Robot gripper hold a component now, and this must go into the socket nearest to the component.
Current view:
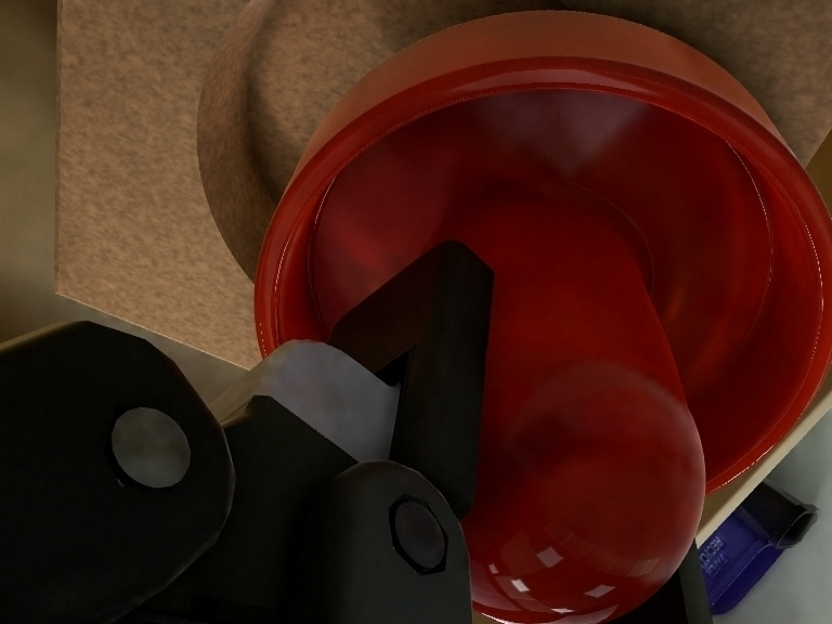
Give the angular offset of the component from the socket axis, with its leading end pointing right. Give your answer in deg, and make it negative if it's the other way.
-8
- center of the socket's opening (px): (409, 191)
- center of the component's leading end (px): (531, 267)
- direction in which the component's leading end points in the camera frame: [0.09, -0.57, 0.82]
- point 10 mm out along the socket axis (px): (393, 218)
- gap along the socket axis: 12.6 mm
